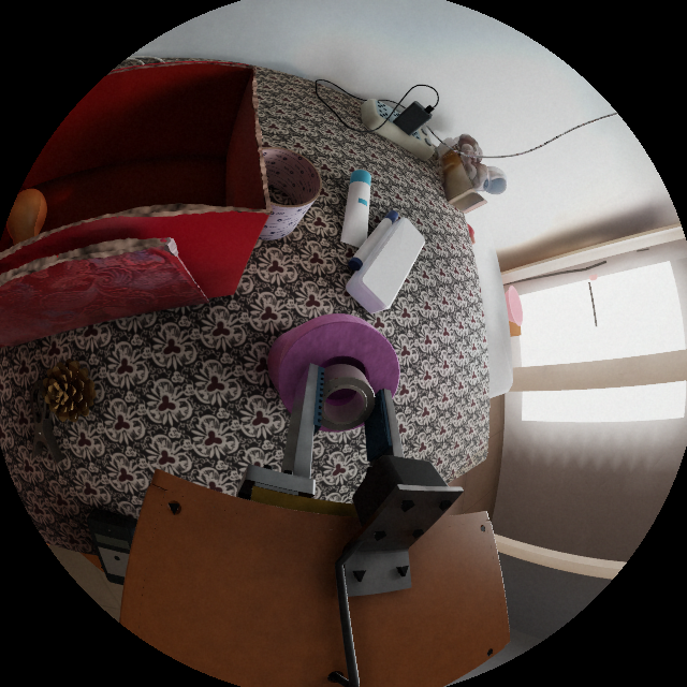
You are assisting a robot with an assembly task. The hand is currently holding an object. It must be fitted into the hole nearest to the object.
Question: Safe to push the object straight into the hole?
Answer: No. Shift the object 3.0 mm right and 2.3 mm to the near side. Then slide it straight in.
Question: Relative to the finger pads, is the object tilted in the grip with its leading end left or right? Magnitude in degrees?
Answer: 0°
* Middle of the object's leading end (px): (339, 390)
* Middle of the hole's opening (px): (341, 383)
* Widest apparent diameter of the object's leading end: 59 px
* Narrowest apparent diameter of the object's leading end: 50 px
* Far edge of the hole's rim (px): (349, 406)
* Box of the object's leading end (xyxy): [309, 363, 367, 414]
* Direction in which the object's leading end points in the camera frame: [-0.18, -0.32, 0.93]
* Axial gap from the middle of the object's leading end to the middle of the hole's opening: 4.6 mm
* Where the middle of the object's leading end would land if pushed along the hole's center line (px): (338, 387)
